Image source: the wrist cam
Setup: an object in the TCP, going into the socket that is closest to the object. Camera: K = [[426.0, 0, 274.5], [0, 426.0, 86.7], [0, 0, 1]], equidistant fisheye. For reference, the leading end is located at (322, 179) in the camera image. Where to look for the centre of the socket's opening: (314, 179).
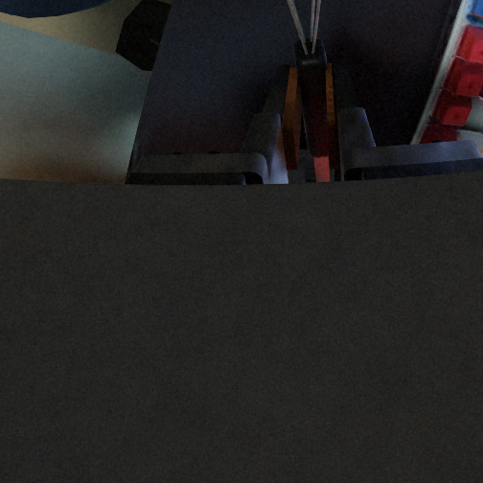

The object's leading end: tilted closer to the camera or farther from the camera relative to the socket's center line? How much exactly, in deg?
Farther, 4°

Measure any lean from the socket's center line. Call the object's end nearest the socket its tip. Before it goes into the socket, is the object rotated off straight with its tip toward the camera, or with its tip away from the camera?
It's rotated with its tip away from the camera.

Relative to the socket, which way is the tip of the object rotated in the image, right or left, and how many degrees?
Right, 12 degrees

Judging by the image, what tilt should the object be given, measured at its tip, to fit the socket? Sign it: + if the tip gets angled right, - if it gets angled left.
-12°

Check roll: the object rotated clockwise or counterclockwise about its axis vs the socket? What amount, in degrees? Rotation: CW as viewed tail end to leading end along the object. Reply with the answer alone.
Counterclockwise, 5°

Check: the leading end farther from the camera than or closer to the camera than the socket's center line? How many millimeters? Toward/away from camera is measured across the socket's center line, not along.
Closer, 0.5 mm

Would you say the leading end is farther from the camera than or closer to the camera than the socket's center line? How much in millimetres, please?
Closer, 0.5 mm

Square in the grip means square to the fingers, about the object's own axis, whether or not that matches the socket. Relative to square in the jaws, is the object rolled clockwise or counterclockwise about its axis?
Counterclockwise

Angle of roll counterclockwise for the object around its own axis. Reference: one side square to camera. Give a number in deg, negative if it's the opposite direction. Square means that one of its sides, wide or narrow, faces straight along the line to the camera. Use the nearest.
2

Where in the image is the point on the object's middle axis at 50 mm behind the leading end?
(315, 110)

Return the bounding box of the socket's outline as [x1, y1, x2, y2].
[305, 166, 324, 192]

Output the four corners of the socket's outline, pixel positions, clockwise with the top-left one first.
(305, 166), (323, 168), (324, 192), (305, 191)

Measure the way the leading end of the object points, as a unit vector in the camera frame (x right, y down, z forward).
[0.14, 0.68, 0.72]

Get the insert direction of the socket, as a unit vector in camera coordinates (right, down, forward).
[-0.07, 0.69, 0.72]

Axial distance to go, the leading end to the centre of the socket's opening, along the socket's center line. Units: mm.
2.4 mm

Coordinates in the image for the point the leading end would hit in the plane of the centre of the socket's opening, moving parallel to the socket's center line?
(321, 182)

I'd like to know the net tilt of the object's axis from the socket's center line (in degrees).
12°
